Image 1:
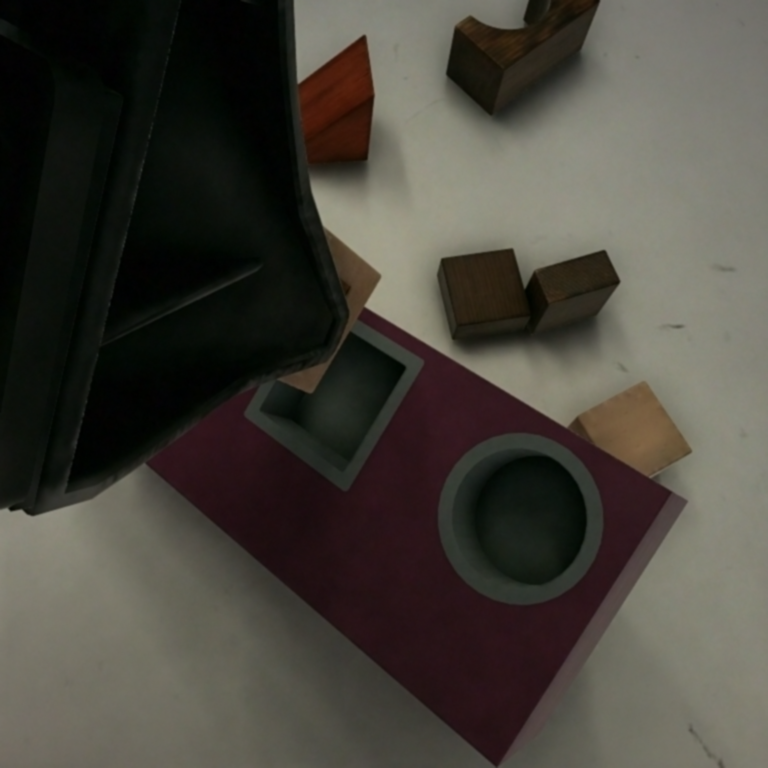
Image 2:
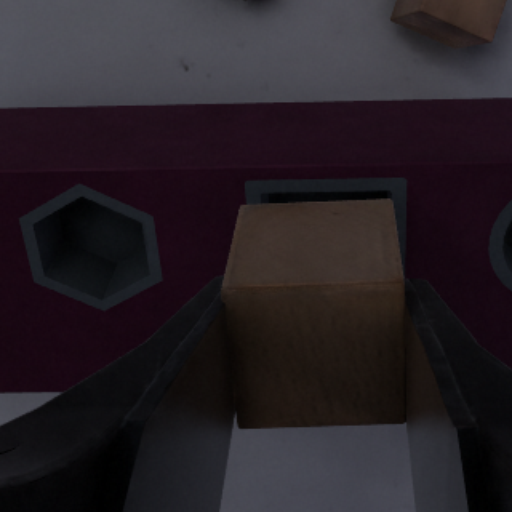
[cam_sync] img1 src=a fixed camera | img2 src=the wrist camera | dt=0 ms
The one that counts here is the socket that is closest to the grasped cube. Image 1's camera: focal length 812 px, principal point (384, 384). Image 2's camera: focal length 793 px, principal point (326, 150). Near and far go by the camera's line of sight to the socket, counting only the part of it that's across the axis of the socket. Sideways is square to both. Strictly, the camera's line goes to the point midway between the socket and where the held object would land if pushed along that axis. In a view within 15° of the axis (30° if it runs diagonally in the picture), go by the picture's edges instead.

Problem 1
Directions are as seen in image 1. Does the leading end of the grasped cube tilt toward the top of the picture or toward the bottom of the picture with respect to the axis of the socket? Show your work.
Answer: Leading end at (298, 306)
10 mm back along its center line: (275, 291)
If it were straight, that would be at (274, 293)
The difference has a component of 2.1 px toward the top of the picture
At about 4.69 px/mm, that's 2.1 / 4.69 = 0.4 mm
Its tail end leans asin(0.4 / 10) = 2° that way, so its leading end points toward the bottom of the picture
So: Down
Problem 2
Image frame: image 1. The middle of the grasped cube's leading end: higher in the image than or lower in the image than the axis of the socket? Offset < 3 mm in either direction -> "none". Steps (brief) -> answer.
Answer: Leading end at (298, 306), socket at (329, 389)
Gap along the axis ≈ 29.6 mm
Pushed straight in, it lands at (358, 336)
Its miss has a component of 59.6 px toward the top of the picture
Scale that way ≈ 3.89 px/mm
Offset = 59.6 / 3.89 = 15.3 mm
So: Higher
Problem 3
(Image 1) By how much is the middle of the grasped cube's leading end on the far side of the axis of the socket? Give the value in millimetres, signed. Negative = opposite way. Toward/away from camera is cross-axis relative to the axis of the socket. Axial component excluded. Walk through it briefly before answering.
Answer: Image 1: leading end at (298, 306), socket at (329, 389)
Image 2: leading end at (319, 264), socket at (327, 246)
Let g be the gap along the axis, d the offset away from image 1's camera, and s the offset downward in image 1
s ≈ -15.3 mm
In image 1 it looks 13.0 mm out along the axis: 0.51 g + 0.86 d + 0.06 s = 13.0
In image 2 it looks -1.5 mm across the axis (right is positive): -0.98 d + 0.19 s = -1.5
Solving: g = 29.7 mm, d = -1.4 mm
So: -1.4
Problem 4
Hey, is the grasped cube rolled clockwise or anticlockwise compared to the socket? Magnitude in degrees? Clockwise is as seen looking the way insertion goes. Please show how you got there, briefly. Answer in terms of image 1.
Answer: Across its leading end, its midline runs from (264, 363) to (332, 248)
Matched to the socket, that would run from (263, 362) to (333, 249)
So it's rolled about 1° anticlockwise
So: Anticlockwise, 1°
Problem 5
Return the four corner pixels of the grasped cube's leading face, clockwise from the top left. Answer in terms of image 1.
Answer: (284, 222), (384, 276), (312, 395), (218, 333)
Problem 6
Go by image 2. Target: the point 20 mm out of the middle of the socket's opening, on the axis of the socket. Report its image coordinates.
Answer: (326, 296)
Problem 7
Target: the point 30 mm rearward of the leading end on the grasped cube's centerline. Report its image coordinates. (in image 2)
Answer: (317, 360)
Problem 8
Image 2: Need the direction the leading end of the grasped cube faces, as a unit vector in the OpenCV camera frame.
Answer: [0.01, -0.41, 0.91]
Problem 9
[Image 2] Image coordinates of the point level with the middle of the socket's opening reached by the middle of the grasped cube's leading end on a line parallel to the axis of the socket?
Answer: (322, 192)
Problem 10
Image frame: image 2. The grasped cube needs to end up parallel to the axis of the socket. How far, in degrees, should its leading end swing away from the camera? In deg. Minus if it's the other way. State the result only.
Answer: -3
